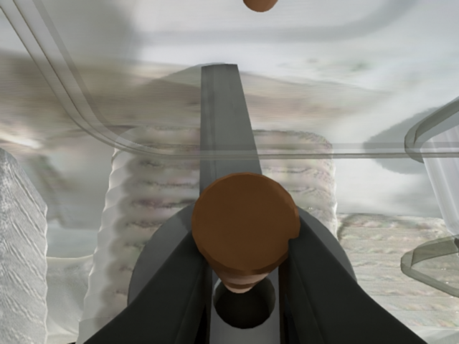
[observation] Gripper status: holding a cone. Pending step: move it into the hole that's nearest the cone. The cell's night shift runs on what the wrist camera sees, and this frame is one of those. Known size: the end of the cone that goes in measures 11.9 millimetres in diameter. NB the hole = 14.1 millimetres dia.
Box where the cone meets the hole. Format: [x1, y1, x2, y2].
[160, 144, 360, 344]
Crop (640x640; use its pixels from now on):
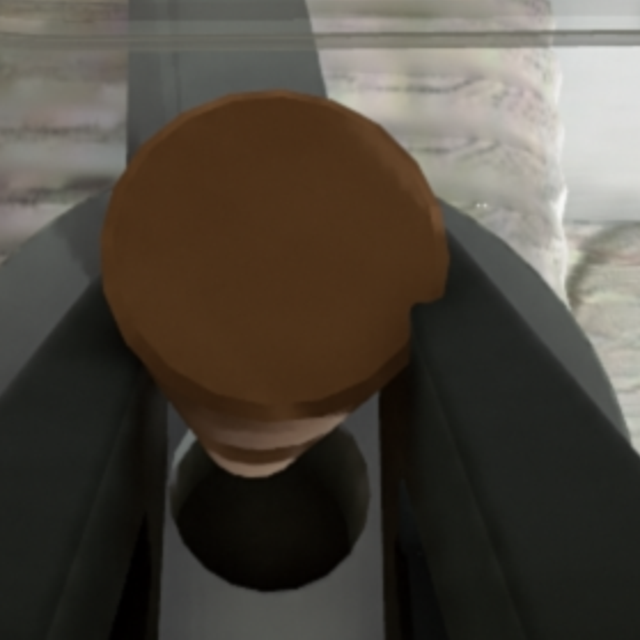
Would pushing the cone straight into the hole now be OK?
Not yet. Swing the cone's rear end 3.4° farther from the camera, pivoting on its leading end. Move the cone 1.7 mm right and 4.1 mm closer to the camera. Then slide it straight in.
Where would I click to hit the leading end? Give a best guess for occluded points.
(252, 425)
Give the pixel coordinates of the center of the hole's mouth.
(269, 488)
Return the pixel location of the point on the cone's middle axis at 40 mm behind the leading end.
(274, 244)
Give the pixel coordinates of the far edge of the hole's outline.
(280, 391)
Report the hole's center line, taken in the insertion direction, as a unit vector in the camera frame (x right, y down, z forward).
[-0.01, 0.46, 0.89]
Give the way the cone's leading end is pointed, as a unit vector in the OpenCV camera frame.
[-0.01, 0.41, 0.91]
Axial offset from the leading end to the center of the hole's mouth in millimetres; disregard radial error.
Hard to tell when looking along the axis: about 0 to 6 mm. A look from the side would settle it.
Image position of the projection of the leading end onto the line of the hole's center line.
(269, 486)
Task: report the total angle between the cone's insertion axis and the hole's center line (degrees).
3.4°
